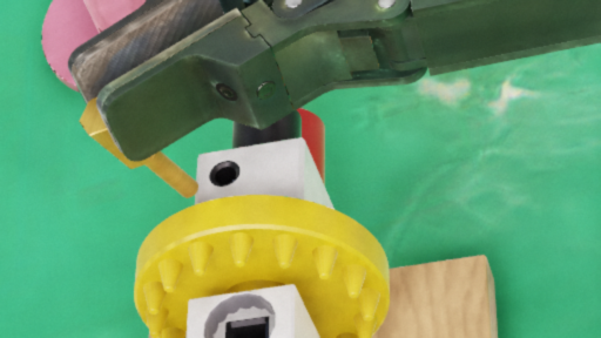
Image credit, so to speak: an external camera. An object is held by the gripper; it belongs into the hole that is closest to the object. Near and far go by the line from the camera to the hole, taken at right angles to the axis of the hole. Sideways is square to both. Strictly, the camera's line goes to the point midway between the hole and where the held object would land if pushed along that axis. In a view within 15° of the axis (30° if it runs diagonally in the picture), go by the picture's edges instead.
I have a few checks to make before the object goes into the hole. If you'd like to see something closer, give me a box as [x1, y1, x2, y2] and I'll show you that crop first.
[80, 110, 240, 270]
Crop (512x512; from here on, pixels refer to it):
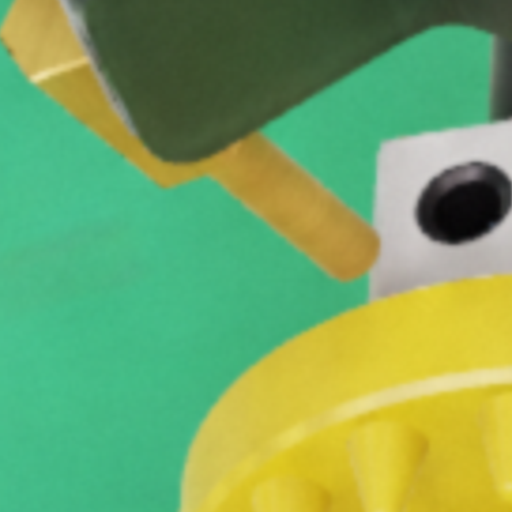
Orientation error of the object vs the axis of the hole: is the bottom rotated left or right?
right
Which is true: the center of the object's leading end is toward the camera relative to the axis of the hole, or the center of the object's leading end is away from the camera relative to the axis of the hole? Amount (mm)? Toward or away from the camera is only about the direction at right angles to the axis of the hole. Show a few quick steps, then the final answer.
Bottom at (357, 256), hole at (464, 203)
Gap along the axis ≈ 1.0 mm
Pushed straight in, it lands at (361, 264)
Its miss has a component of 8.1 px toward the camera
Scale that way ≈ 9.59 px/mm
Offset = 8.1 / 9.59 = 0.8 mm
Answer: 0.8 mm toward
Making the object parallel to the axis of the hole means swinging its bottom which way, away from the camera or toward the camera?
toward
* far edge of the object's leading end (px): (346, 234)
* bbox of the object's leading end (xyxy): [329, 227, 385, 285]
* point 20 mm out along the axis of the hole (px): (384, 41)
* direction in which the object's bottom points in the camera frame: [0.47, 0.44, 0.77]
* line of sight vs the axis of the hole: 42°
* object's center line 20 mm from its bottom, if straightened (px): (273, 95)
